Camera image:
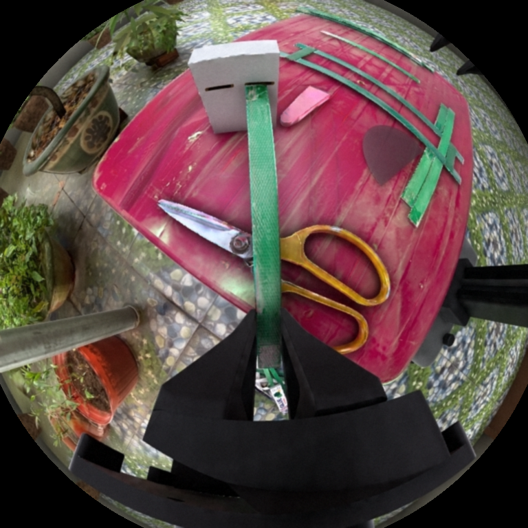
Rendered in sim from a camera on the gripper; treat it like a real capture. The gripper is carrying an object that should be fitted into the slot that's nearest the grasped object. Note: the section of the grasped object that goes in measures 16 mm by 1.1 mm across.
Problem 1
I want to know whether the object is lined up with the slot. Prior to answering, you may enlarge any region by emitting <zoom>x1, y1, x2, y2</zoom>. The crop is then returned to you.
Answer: <zoom>220, 40, 320, 140</zoom>
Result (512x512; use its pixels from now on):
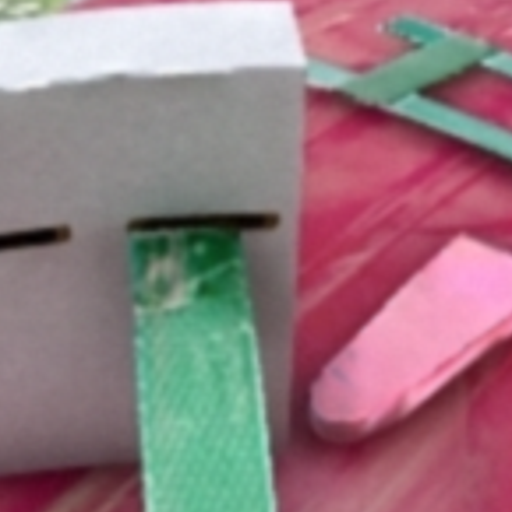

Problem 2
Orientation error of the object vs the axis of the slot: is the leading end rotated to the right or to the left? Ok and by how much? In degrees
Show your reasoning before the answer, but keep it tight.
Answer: Leading end at [185, 231]
30 mm back along its center line: [192, 376]
If it were straight, that would be at [190, 358]
The difference has a component of 0.5 px to the right
At about 7.9 px/mm, that's 0.5 / 7.9 = 0.1 mm
Its back end leans asin(0.1 / 30) = 0° that way
Answer: 0 deg

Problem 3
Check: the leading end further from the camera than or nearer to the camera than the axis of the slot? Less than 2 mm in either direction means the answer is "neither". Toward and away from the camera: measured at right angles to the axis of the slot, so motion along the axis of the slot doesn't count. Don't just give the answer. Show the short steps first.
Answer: Leading end at [185, 231], slot at [202, 223]
Gap along the axis ≈ 1.5 mm
Pushed straight in, it lands at [184, 226]
Its miss has a component of 2.3 px further from the camera
Scale that way ≈ 4.98 px/mm
Offset = 2.3 / 4.98 = 0.5 mm
Answer: neither

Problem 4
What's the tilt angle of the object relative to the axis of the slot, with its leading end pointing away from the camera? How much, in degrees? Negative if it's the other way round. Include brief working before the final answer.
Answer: If it were straight, the object would be seen about 36° from end-on
It's seen about 43° from end-on
Its back end leans 43 - 36 = 7° further from the camera, so its leading end points nearer to the camera
Answer: -7
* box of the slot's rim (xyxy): [139, 214, 265, 233]
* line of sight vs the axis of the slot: 36 deg
